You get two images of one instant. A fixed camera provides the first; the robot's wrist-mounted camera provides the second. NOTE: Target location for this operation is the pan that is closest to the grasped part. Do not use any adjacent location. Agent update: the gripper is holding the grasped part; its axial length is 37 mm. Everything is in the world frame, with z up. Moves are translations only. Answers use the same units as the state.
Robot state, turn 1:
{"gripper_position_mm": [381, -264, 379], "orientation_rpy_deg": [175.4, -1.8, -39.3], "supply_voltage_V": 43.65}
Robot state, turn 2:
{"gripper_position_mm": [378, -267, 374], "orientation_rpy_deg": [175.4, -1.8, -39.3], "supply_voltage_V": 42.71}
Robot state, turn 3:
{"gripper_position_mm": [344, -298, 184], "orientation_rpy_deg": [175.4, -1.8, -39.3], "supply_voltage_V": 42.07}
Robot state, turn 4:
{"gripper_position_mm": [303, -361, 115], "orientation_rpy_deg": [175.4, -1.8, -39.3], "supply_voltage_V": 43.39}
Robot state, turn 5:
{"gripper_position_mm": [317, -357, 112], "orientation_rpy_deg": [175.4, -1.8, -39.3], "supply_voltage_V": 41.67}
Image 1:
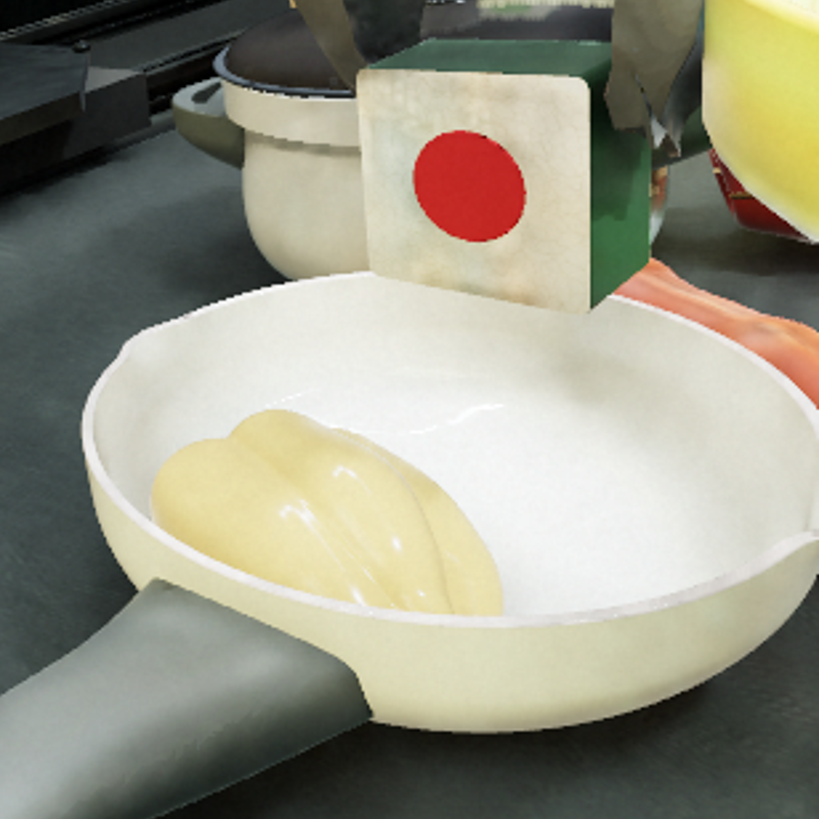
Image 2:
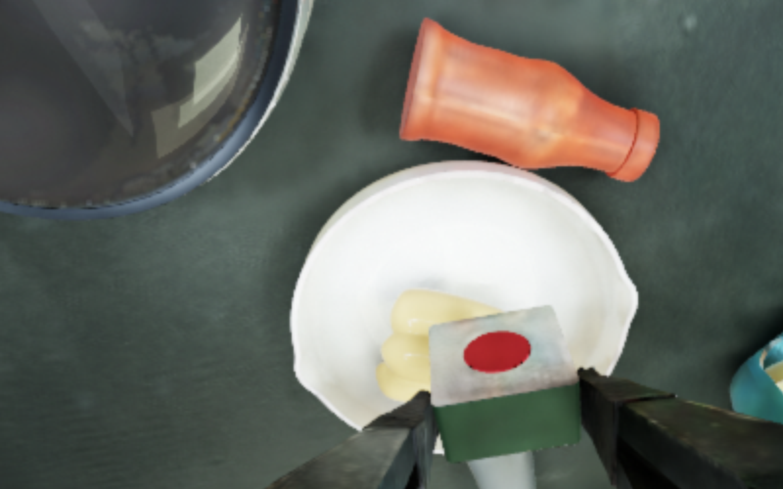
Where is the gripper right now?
[317, -357, 112]
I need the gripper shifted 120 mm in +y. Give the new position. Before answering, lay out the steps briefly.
Now at [317, -357, 112]
Move by [0, 120, 0]
x: 317 + 0 = 317
y: -357 + 120 = -237
z: 112 + 0 = 112
So: [317, -237, 112]
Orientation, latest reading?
[175.4, -1.8, -39.3]
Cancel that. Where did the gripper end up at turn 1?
[381, -264, 379]
